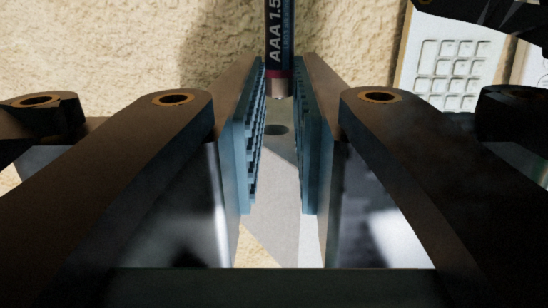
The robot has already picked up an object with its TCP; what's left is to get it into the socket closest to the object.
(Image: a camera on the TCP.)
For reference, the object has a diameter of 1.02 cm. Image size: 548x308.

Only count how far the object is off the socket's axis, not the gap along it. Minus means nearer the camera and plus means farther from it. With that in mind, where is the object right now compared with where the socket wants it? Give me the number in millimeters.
-7.4 mm
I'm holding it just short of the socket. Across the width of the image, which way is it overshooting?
To the right.
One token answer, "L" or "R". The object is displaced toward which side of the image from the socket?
R
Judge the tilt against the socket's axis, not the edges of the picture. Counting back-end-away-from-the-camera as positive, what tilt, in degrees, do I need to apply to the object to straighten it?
-4 degrees
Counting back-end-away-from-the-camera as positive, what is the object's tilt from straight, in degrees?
4 degrees
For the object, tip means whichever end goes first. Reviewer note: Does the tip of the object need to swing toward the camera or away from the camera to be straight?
The tip needs to swing 4° away from the camera.
